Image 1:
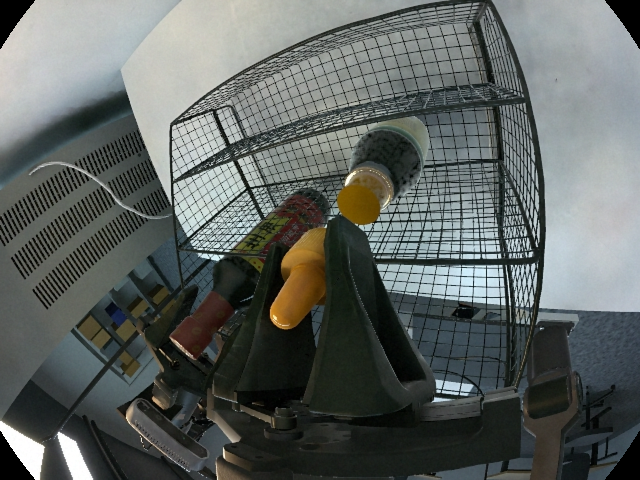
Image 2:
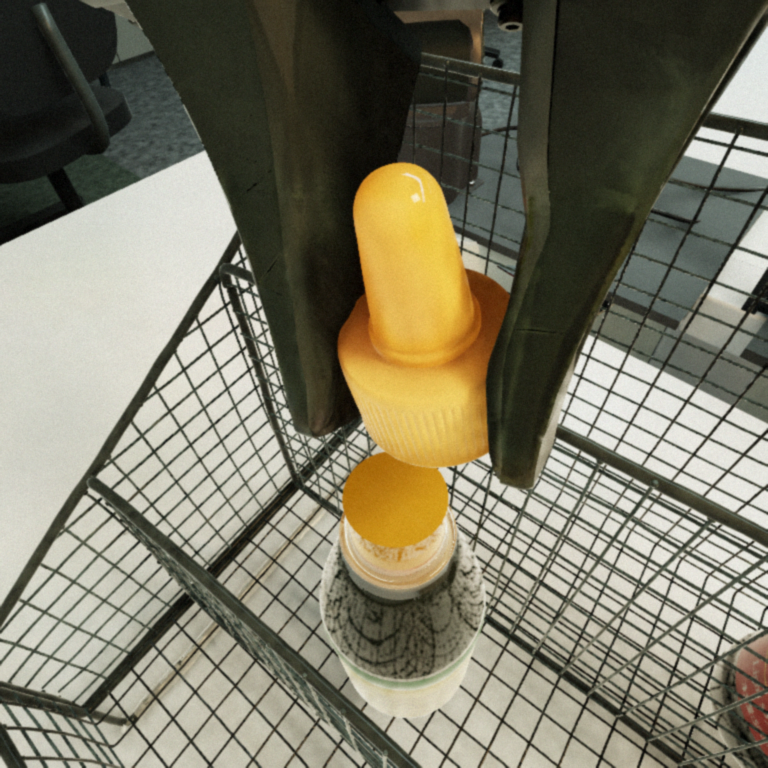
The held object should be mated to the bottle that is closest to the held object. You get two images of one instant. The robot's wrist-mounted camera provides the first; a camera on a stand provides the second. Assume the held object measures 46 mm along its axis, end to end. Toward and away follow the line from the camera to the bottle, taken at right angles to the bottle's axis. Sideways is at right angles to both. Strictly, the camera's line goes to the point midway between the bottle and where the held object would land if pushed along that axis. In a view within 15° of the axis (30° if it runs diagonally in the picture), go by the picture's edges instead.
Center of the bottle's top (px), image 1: [358, 205]
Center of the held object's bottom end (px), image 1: [327, 256]
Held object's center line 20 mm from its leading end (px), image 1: [310, 280]
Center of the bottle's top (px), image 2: [395, 495]
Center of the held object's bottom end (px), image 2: [440, 395]
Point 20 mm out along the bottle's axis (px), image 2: [391, 450]
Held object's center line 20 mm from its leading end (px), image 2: [424, 323]
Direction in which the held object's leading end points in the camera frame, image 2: [0.21, 0.58, 0.78]
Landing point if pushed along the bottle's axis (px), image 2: [435, 483]
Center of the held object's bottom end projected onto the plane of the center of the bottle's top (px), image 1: [352, 219]

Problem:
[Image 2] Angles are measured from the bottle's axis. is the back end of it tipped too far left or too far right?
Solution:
left

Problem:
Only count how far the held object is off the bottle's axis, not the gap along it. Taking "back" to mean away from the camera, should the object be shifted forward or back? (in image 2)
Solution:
forward

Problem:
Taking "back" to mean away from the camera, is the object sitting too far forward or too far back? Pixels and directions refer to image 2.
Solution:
too far back

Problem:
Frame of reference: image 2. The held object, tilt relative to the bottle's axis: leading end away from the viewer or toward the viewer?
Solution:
Away

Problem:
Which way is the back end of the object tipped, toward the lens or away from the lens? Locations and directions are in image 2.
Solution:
Toward the lens

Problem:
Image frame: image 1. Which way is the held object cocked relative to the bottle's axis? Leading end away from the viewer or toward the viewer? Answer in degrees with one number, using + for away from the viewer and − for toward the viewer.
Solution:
9.8

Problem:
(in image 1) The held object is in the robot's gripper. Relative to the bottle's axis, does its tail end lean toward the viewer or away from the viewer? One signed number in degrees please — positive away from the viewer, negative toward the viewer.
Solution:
-9.8

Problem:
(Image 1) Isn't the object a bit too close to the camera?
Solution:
No
